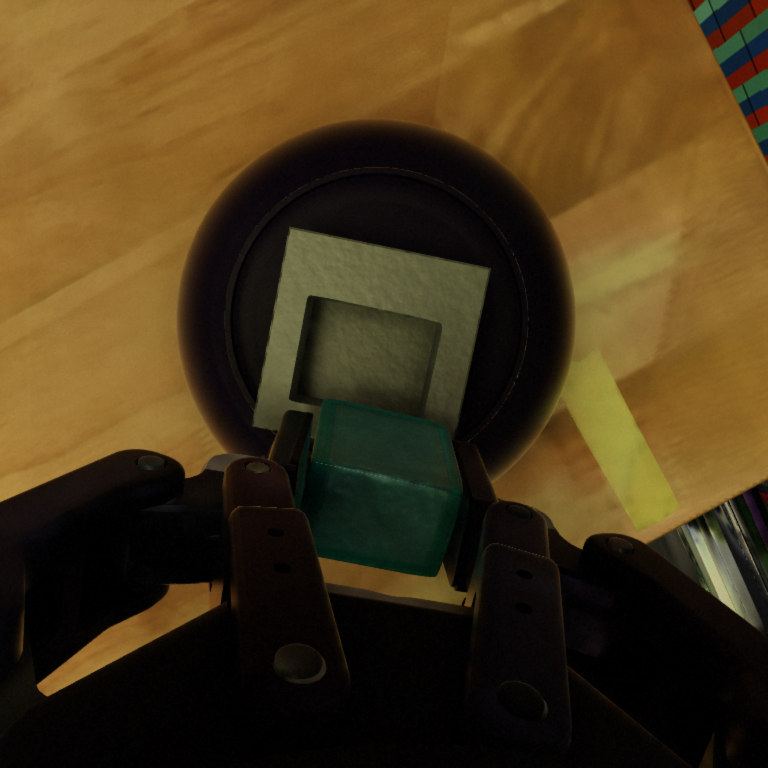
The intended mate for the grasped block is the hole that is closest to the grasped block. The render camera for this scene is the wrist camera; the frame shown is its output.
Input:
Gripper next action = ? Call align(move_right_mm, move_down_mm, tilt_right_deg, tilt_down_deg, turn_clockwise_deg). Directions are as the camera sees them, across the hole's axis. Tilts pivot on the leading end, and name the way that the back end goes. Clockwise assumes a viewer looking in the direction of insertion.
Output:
align(-2.8, -23.2, -1, -16, -2)
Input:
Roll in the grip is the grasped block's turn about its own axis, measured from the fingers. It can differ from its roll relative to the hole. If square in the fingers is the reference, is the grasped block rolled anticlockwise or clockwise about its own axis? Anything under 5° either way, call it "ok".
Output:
ok
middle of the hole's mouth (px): (365, 361)
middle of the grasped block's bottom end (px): (375, 451)
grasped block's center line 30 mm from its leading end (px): (377, 510)
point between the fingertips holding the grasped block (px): (374, 462)
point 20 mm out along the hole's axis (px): (364, 364)
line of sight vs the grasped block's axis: 26°
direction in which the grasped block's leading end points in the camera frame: [-0.02, -0.34, 0.94]
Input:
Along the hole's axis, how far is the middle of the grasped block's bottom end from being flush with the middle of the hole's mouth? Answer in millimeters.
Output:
Unclear from nearly end-on: roughly 9 to 29 mm. A look from the side would help.
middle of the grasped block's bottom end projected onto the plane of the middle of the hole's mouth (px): (375, 441)
